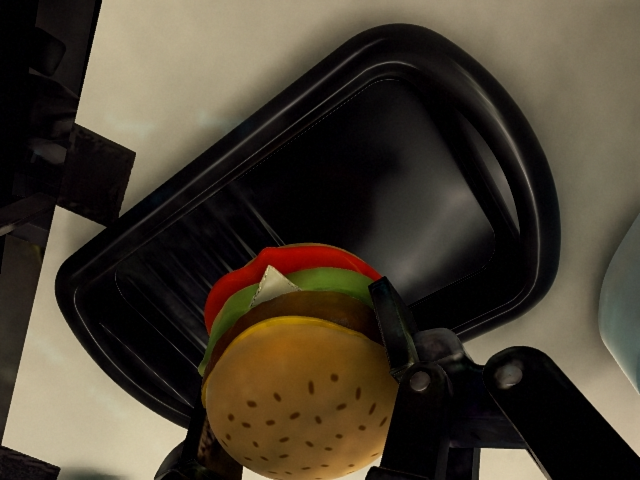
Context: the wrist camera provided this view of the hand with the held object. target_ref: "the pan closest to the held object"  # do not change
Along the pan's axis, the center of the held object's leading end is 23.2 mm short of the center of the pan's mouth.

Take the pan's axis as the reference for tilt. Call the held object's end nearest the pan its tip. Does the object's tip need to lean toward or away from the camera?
It needs to lean away from the camera.

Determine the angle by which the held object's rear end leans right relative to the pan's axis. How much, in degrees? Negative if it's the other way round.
8

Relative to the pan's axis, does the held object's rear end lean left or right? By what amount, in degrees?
Right, 8°

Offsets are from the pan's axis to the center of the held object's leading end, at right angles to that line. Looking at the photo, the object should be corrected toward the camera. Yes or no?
No

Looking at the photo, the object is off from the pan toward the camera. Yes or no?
Yes
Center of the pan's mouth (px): (288, 294)
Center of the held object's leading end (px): (307, 307)
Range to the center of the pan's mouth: 18.7 cm
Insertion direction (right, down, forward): [0.06, -0.41, 0.91]
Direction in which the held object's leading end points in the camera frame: [-0.05, -0.54, 0.84]
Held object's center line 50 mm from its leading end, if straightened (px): (292, 401)
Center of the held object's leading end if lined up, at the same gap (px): (280, 323)
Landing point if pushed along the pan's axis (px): (312, 280)
